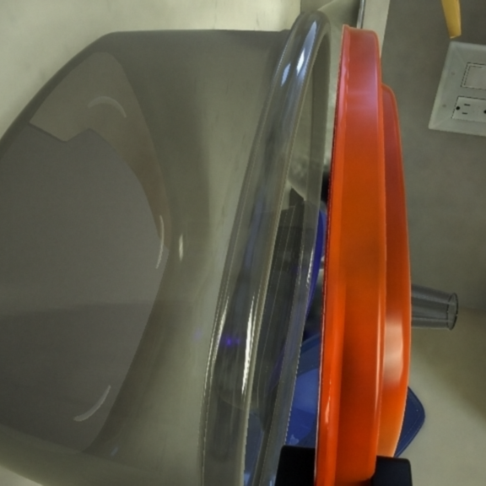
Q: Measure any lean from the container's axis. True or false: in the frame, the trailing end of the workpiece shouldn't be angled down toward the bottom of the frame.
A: False

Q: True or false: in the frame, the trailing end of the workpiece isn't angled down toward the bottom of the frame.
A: True

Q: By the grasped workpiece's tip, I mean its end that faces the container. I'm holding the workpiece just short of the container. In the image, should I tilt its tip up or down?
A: Up

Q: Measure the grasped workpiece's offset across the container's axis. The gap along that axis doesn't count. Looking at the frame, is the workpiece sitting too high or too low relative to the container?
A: Too high

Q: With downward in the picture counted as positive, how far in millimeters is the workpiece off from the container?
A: -1 mm
